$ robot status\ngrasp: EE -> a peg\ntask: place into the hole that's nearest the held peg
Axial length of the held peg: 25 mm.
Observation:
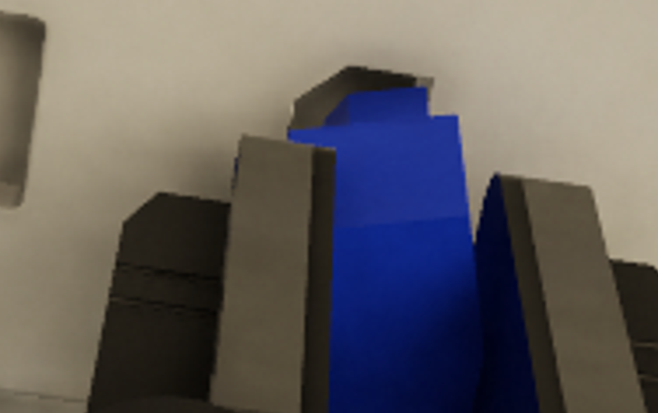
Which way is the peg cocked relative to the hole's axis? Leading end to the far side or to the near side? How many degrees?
1 deg to the far side
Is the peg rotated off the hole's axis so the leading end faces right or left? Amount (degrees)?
1 deg left
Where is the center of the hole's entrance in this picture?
[346, 176]
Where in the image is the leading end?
[384, 187]
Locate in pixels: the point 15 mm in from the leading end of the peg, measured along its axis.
[389, 284]
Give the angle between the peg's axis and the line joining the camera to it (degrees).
27
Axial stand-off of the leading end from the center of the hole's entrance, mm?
1 mm
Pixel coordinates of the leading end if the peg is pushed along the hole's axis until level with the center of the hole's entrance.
[384, 181]
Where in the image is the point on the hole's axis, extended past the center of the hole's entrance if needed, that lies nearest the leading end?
[346, 182]
